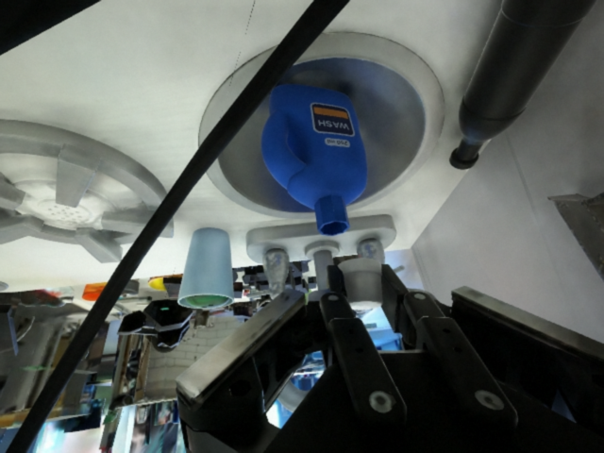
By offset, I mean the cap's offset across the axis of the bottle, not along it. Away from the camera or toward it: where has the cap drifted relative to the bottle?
Away from it
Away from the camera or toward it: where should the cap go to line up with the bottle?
Toward it
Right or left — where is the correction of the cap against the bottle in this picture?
Left
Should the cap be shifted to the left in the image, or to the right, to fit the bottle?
It should be shifted to the left.
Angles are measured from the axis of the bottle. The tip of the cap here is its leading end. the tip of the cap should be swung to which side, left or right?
left
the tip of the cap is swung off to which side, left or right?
right
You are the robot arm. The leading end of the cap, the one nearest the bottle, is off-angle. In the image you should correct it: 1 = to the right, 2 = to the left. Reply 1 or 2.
2
